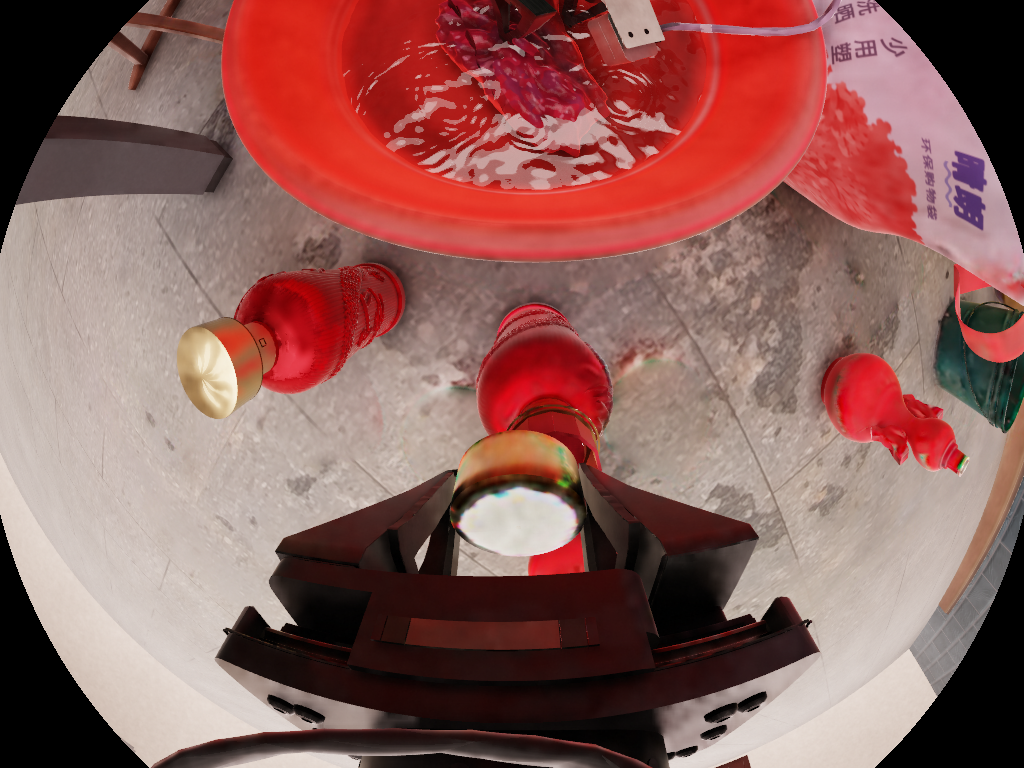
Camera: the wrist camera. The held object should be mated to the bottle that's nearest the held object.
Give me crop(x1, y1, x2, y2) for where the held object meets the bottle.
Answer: crop(360, 290, 690, 620)
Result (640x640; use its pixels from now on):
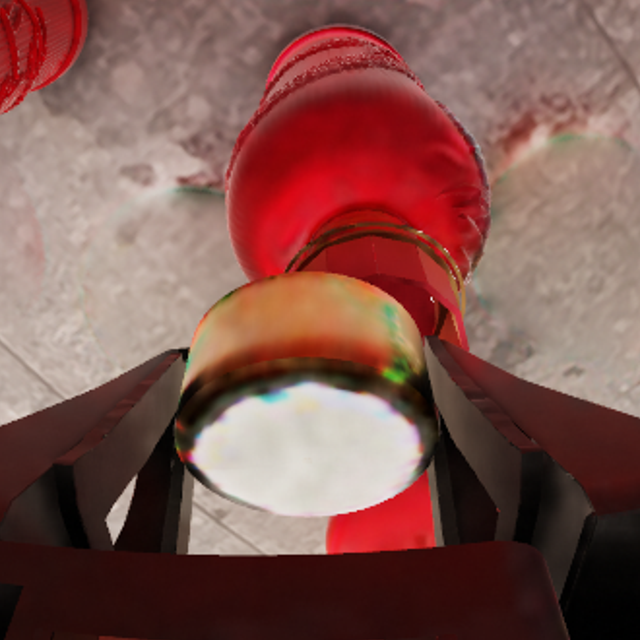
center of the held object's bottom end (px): [306, 359]
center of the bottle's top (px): [376, 355]
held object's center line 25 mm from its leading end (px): [308, 462]
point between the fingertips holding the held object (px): [306, 370]
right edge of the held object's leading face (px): [422, 350]
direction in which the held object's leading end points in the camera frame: [0.00, -0.52, 0.85]
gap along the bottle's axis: 10.7 mm
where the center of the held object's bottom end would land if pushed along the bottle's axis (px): [307, 330]
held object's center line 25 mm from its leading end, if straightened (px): [305, 445]

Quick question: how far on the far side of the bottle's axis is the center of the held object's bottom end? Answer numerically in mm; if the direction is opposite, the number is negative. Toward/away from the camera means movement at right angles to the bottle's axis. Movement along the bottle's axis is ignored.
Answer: -7.8

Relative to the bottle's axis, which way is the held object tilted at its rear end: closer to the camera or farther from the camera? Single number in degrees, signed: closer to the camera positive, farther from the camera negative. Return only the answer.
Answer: -10
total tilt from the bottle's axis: 10°
